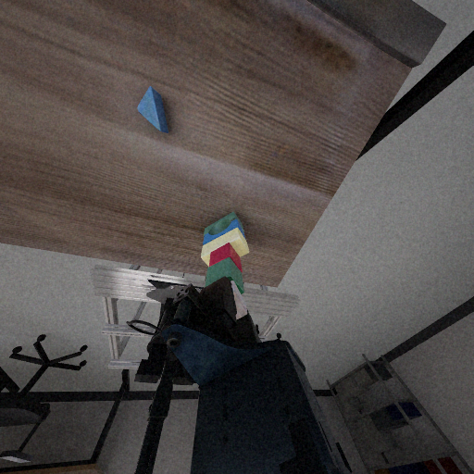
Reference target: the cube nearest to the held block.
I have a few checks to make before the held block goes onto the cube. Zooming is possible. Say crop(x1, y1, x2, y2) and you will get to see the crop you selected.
crop(180, 250, 280, 350)
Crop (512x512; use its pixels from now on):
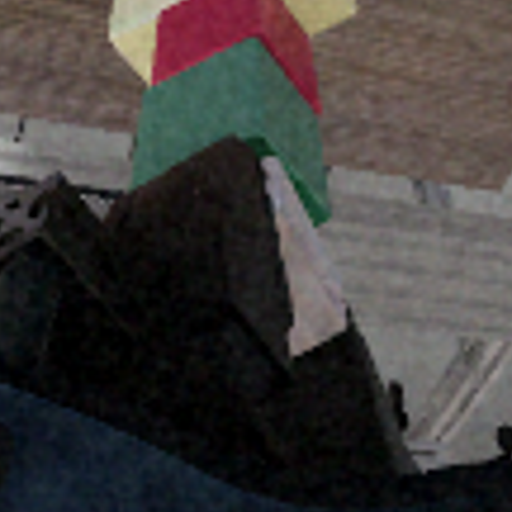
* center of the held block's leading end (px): (232, 247)
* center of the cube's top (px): (233, 209)
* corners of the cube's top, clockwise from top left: (123, 195), (262, 130), (336, 221), (208, 278)
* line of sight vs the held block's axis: 38°
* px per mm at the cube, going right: 5.2
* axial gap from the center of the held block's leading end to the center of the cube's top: 8.4 mm
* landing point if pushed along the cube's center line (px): (232, 210)

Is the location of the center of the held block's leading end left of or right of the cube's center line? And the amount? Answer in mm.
left, 0.3 mm

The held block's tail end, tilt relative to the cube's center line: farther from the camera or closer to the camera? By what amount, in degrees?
closer, 14°

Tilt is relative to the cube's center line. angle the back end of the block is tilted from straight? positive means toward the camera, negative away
+14°

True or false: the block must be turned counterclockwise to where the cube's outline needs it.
True

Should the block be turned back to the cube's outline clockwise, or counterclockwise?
counterclockwise

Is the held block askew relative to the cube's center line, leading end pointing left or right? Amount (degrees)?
0°

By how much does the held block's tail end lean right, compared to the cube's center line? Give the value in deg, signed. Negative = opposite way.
0
